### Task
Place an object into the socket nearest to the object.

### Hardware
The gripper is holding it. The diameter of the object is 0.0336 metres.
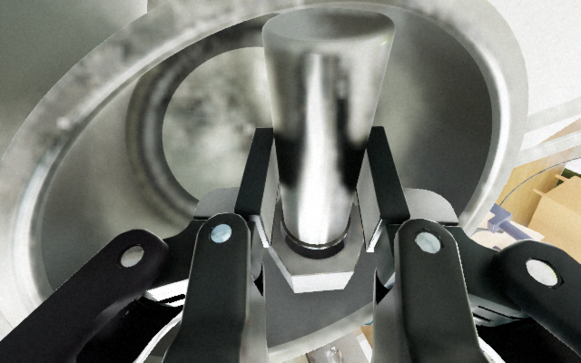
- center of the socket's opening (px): (315, 224)
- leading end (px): (315, 217)
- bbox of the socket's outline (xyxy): [280, 194, 351, 259]
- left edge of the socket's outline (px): (281, 221)
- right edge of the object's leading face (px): (350, 220)
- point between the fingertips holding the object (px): (317, 145)
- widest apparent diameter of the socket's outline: 71 px
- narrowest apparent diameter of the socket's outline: 64 px
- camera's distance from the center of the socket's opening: 11.9 cm
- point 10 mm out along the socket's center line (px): (316, 214)
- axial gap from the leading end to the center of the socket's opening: 4.2 mm
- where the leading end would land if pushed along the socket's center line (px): (315, 221)
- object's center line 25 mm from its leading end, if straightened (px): (317, 189)
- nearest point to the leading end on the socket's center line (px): (315, 220)

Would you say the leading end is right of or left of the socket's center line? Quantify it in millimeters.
0.3 mm left

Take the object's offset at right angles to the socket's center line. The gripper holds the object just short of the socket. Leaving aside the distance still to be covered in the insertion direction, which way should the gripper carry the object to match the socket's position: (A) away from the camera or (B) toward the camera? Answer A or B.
B

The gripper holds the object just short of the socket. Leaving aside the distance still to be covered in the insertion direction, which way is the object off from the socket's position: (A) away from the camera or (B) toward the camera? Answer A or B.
A

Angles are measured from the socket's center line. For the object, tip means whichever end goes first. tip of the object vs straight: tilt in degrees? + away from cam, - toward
-6.2°
